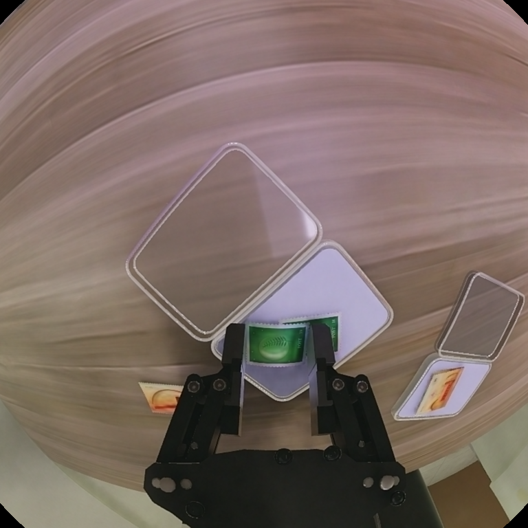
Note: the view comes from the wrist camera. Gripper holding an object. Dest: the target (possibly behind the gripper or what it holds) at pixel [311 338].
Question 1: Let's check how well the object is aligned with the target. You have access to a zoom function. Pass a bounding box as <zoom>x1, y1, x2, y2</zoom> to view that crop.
<zoom>160, 180, 400, 420</zoom>
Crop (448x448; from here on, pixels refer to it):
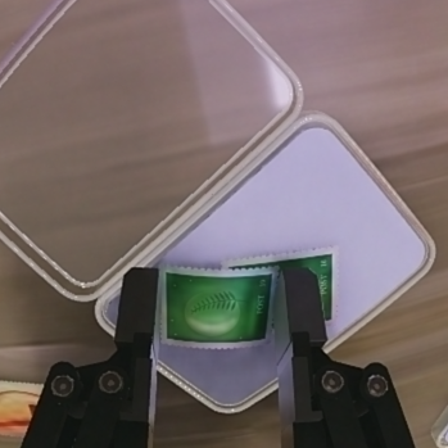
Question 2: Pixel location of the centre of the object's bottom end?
(217, 306)
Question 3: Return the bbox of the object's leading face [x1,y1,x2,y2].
[158, 263, 279, 343]
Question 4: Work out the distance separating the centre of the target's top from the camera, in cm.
12.1 cm
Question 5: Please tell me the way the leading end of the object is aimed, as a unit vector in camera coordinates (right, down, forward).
[0.02, -0.26, 0.97]
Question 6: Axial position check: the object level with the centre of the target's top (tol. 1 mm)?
Yes
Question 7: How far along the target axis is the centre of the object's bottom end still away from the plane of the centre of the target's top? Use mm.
0 mm
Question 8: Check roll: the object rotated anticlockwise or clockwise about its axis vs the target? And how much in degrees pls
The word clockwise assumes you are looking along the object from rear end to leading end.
8 degrees clockwise
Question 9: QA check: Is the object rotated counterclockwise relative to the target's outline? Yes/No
No
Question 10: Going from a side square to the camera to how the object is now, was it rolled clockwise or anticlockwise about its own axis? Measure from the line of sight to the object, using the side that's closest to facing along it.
Clockwise
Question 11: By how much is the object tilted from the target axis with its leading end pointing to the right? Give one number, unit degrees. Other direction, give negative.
0
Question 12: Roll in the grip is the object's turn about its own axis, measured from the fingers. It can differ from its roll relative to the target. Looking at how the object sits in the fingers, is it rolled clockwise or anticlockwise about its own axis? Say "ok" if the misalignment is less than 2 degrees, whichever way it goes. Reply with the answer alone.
ok
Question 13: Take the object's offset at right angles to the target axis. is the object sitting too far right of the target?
no
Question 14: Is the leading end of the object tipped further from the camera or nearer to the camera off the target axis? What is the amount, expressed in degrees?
0 degrees
